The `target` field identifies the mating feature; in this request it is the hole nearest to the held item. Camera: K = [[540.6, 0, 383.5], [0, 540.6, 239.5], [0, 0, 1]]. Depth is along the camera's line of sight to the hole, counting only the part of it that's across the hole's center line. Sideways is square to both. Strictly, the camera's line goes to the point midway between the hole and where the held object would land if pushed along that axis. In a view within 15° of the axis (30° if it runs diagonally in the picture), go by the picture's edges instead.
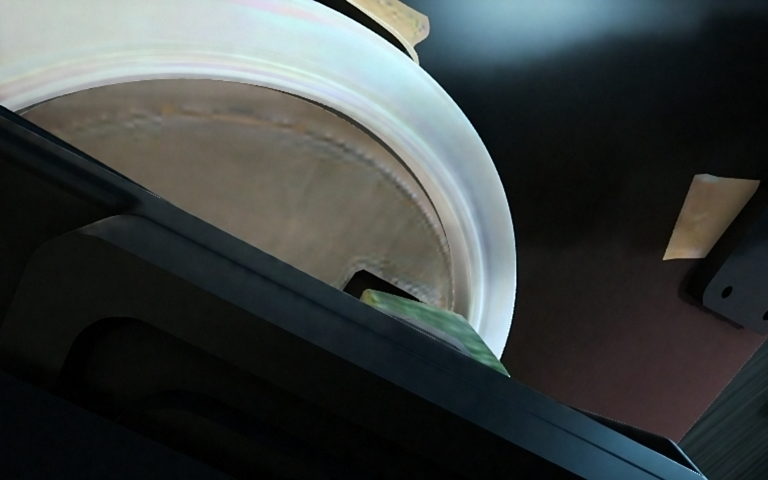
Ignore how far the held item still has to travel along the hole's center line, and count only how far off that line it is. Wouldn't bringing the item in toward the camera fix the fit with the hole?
No
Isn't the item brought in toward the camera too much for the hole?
Yes
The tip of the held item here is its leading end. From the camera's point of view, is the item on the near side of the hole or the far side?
The near side.
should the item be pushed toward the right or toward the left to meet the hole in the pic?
toward the left
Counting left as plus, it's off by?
-4.6 mm
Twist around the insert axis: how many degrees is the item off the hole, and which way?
13°, counterclockwise
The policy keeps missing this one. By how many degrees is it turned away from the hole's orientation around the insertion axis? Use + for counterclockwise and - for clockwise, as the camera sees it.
13°
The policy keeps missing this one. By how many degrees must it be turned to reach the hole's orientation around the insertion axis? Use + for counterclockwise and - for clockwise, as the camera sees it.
-13°
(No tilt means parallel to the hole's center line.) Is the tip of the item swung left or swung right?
It's swung right.
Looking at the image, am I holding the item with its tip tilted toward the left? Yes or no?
No
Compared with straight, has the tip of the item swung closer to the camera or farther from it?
farther
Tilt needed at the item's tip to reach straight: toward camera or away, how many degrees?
Toward, 8°
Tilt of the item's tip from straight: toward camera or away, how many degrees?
Away, 8°
